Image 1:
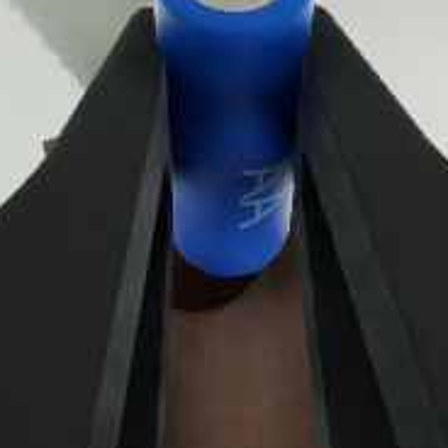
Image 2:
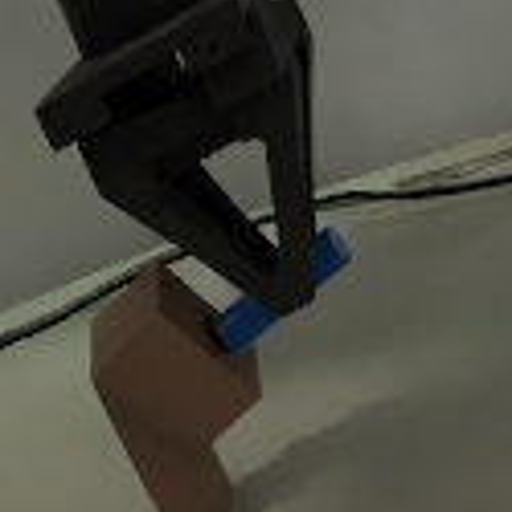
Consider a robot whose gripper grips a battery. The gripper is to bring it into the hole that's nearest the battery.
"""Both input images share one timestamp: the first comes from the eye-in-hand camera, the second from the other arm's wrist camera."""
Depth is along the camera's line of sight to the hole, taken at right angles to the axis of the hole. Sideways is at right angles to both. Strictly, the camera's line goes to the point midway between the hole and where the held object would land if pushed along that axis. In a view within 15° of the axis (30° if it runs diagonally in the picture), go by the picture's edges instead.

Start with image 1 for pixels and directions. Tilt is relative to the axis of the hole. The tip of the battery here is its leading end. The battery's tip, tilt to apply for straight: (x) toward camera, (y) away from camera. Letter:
y
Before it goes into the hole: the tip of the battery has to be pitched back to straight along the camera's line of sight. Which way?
Away from the lens
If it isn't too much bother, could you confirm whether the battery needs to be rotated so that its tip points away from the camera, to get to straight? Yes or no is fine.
Yes
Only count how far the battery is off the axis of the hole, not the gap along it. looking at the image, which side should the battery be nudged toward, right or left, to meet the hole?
left
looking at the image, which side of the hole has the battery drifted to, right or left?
right
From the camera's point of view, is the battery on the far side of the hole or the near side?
The far side
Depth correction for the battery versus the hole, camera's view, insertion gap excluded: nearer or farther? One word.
nearer
